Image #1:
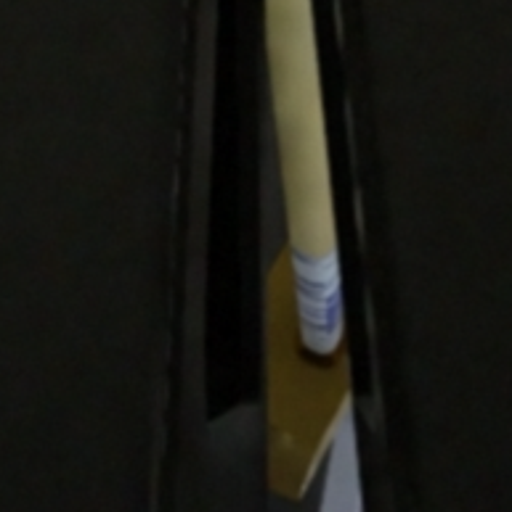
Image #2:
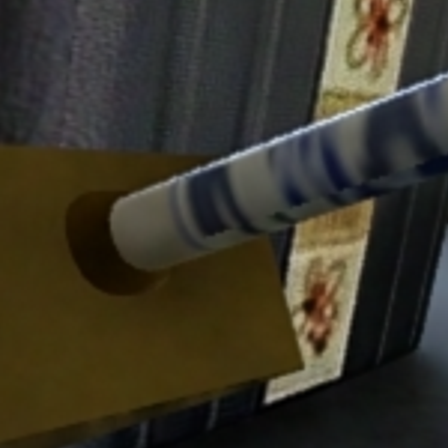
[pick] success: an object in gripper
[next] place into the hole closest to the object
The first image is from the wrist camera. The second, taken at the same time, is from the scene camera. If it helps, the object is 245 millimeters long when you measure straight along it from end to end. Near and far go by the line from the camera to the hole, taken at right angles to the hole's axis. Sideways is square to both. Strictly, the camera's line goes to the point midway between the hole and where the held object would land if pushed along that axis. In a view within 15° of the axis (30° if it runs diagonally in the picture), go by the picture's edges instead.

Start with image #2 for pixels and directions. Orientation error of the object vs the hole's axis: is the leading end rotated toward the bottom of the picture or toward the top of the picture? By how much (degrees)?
4 degrees up
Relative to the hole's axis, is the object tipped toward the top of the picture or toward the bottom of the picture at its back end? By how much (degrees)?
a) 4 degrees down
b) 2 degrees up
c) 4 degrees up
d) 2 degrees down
a
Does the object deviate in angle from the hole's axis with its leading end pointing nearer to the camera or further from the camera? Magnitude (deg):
5 degrees nearer
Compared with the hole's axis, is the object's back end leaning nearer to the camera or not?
no
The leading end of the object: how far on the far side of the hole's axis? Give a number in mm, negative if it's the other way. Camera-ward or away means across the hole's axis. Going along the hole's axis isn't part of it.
-0.3
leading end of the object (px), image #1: (321, 334)
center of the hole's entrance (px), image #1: (320, 340)
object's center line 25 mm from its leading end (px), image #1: (319, 304)
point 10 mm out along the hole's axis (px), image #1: (325, 324)
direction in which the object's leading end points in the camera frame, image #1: [0.04, 0.48, 0.88]
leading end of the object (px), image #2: (138, 235)
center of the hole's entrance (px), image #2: (121, 242)
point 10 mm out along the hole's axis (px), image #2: (196, 206)
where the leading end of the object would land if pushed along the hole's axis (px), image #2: (119, 244)
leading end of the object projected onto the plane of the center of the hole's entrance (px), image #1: (320, 338)
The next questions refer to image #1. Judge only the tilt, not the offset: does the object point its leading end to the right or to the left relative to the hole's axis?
right
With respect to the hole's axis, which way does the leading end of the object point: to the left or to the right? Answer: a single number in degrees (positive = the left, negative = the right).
-4
